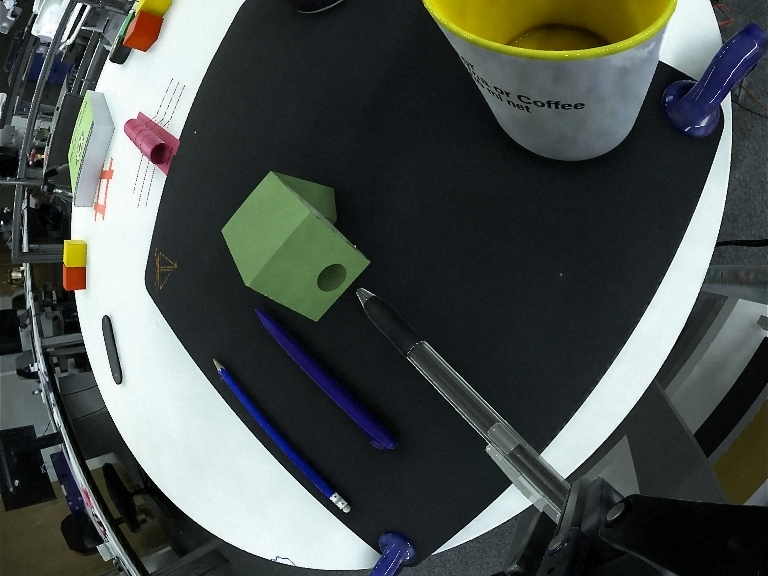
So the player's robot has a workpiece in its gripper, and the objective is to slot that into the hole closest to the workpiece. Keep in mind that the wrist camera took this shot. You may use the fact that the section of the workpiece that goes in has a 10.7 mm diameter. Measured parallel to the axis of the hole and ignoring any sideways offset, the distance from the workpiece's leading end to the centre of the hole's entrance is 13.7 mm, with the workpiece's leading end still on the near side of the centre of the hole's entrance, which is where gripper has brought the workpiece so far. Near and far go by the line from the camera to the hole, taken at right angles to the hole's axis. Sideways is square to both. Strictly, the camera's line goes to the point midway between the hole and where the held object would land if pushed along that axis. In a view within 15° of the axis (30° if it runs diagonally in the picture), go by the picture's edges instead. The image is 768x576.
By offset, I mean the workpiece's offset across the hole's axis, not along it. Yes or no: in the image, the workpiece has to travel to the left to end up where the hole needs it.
Yes

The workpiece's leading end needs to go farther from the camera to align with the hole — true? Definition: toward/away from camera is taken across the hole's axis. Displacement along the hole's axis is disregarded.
No

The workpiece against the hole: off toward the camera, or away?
away

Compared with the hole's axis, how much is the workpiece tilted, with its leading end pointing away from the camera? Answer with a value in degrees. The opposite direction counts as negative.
-5

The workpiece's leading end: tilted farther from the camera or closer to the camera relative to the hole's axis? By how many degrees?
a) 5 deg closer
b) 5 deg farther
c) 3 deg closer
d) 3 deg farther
a

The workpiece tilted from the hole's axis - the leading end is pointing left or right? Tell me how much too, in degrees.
Left, 1 deg

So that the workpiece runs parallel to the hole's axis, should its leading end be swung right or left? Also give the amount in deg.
Right, 1 deg
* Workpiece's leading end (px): (359, 290)
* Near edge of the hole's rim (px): (323, 268)
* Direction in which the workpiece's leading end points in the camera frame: [-0.60, -0.59, 0.55]
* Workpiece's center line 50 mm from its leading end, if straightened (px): (427, 365)
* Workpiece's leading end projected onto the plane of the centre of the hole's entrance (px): (345, 274)
